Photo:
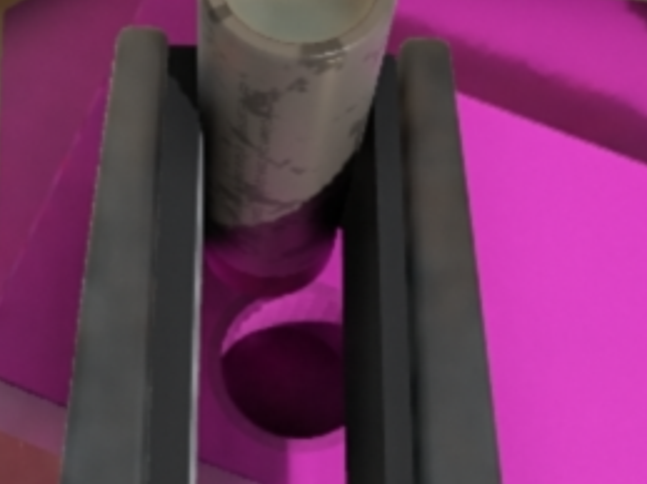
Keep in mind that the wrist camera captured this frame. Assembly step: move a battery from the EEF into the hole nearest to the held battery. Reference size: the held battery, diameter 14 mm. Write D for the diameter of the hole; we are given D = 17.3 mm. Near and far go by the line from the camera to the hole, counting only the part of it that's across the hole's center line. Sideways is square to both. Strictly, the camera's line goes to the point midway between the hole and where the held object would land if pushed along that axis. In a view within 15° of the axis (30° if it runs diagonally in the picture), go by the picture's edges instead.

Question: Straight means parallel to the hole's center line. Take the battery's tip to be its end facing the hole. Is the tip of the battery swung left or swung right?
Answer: It's swung right.
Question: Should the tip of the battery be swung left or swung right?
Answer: It should be swung left.
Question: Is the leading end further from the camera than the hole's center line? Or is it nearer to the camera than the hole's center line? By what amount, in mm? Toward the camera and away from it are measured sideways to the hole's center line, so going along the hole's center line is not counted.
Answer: Further, 7.5 mm
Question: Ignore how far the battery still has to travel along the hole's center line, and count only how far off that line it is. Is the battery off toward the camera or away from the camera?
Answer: away from the camera
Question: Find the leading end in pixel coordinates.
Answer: (266, 240)
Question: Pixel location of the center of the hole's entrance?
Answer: (298, 364)
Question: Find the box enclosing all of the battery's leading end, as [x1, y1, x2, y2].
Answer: [202, 181, 330, 300]
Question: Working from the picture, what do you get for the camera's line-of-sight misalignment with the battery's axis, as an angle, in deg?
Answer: 21.7°
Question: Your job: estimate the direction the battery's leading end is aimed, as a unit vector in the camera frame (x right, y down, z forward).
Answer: [-0.09, 0.48, 0.87]
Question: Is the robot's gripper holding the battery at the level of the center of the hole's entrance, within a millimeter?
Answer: No
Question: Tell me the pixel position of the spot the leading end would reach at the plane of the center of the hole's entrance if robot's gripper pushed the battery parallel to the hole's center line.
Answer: (254, 277)
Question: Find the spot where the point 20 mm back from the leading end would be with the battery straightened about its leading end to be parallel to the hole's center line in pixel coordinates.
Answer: (292, 162)
